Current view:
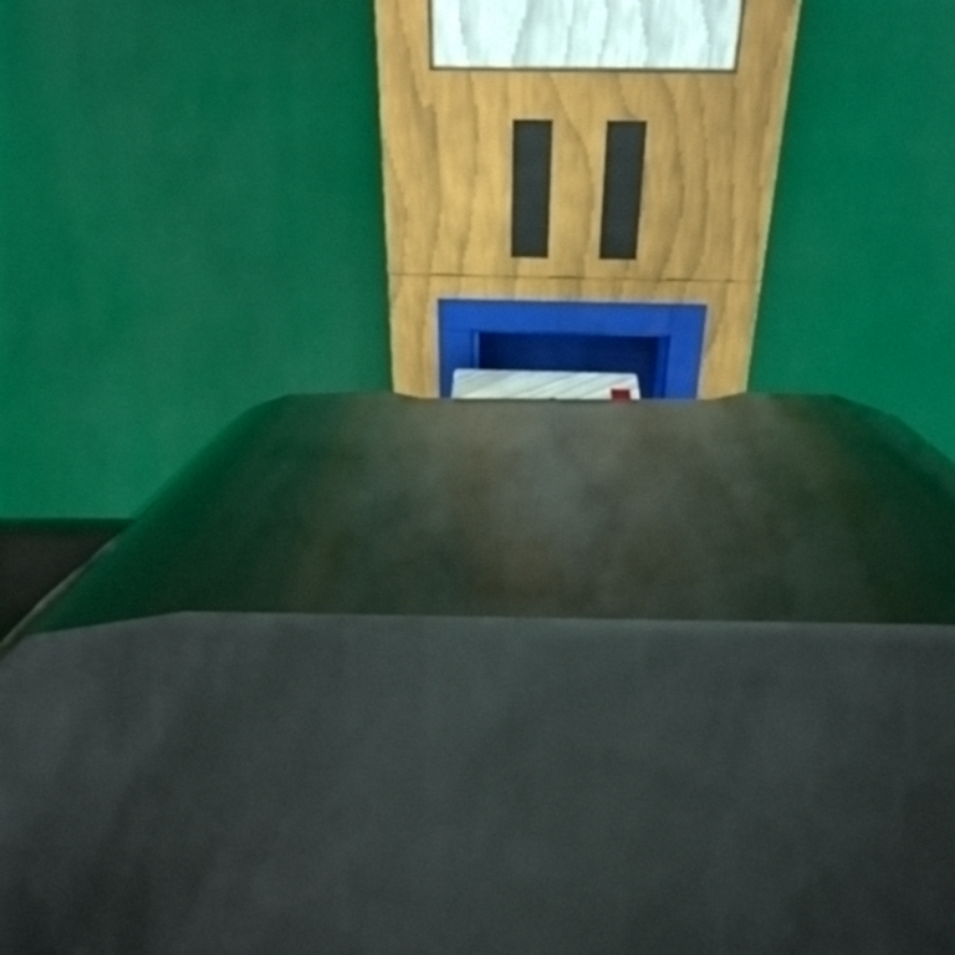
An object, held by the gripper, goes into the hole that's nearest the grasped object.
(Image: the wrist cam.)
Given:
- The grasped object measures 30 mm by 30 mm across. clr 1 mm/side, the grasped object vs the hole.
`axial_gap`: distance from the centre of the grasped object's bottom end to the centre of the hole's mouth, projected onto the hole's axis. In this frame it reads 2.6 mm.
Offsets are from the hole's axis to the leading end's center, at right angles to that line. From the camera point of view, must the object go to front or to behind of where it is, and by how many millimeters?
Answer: To front, 3.5 mm
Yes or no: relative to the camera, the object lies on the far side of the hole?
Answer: Yes
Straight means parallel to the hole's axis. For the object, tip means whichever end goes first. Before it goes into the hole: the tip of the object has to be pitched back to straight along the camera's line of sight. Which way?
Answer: Away from the lens
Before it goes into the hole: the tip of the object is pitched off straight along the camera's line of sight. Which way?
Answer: Toward the lens
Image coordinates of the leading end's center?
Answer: (541, 444)
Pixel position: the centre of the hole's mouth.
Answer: (566, 419)
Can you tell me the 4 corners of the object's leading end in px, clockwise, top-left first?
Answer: (454, 368), (636, 373), (621, 514), (456, 509)
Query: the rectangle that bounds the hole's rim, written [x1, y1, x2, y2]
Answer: [472, 332, 667, 500]
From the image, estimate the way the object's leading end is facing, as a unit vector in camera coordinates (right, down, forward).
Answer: [0.05, -0.60, 0.80]
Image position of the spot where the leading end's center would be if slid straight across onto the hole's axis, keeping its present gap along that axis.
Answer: (566, 427)
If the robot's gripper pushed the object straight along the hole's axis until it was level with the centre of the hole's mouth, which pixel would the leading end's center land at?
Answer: (542, 437)
